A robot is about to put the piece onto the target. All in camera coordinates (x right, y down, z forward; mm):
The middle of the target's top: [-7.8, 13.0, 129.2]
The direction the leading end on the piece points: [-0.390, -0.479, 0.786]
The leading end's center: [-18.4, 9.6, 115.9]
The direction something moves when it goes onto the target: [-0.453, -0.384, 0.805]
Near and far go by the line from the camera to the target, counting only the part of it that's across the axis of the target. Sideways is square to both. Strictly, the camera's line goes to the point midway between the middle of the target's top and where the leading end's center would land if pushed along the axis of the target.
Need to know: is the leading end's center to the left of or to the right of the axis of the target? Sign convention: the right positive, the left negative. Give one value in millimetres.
-7.9
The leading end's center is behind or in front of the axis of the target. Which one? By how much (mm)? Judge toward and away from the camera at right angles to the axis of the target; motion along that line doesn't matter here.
14.7 mm in front
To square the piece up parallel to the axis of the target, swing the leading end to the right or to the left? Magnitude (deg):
6 degrees left
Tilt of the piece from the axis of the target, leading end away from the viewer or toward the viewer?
Toward
